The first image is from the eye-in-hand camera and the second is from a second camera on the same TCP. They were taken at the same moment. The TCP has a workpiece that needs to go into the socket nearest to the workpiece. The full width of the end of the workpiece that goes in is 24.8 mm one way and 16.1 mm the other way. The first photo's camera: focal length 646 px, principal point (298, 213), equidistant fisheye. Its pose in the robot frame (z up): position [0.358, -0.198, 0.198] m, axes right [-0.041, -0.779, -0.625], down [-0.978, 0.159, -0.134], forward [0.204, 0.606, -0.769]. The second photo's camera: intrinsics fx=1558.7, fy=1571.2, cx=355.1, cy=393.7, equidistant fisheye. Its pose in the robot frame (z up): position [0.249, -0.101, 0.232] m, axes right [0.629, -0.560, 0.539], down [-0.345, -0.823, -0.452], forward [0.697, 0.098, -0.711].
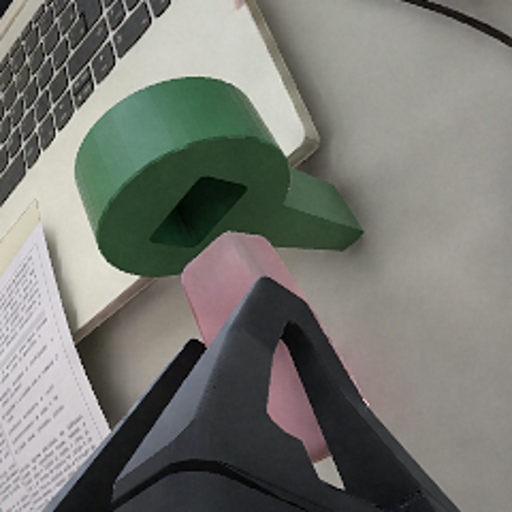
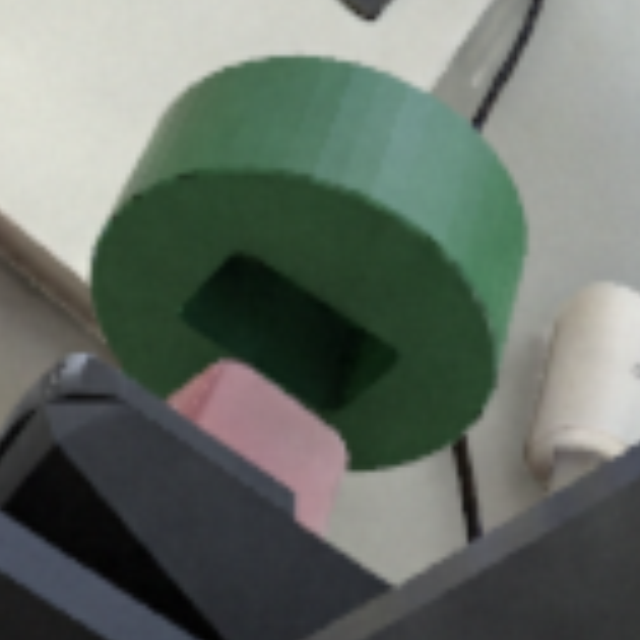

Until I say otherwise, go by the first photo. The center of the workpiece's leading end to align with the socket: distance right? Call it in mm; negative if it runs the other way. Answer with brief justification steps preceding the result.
Leading end at (219, 251), socket at (198, 214)
Gap along the axis ≈ 13.8 mm
Pushed straight in, it lands at (200, 213)
Its miss has a component of 2.3 px right
Scale that way ≈ 3.59 px/mm
Offset = 2.3 / 3.59 = 0.6 mm
Answer: -0.6
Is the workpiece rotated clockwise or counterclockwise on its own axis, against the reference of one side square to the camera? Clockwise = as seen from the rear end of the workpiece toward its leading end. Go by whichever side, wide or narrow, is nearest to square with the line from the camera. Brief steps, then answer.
Across its leading end, its midline runs from (196, 273) to (243, 229)
Square to the camera, that would run from (186, 268) to (252, 234)
So it's rolled about 33° counterclockwise
Answer: Counterclockwise
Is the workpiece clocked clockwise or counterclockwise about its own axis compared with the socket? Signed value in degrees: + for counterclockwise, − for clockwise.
-3
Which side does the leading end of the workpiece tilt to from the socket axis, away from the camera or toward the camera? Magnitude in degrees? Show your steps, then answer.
If it were straight, the workpiece would be seen about 60° from end-on
It's seen about 64° from end-on
Its rear end leans 64 - 60 = 4° away from the camera, so its leading end points toward the camera
Answer: 4° toward
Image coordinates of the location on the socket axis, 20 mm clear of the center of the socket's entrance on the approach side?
(226, 271)
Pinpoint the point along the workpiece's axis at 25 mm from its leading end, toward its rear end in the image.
(260, 331)
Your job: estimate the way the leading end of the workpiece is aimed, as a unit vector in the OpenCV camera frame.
[-0.46, -0.78, 0.42]
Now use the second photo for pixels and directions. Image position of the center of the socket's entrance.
(287, 335)
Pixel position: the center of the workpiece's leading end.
(262, 414)
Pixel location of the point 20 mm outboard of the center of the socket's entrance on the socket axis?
(247, 446)
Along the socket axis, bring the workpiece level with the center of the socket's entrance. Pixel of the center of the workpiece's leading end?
(289, 339)
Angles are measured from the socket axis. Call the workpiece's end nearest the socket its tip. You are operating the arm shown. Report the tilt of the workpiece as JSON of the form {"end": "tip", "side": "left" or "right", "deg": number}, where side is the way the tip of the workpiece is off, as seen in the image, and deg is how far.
{"end": "tip", "side": "right", "deg": 4}
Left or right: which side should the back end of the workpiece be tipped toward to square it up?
Right
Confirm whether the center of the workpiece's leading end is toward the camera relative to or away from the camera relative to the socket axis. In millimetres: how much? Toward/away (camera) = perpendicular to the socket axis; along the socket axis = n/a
0.5 mm away
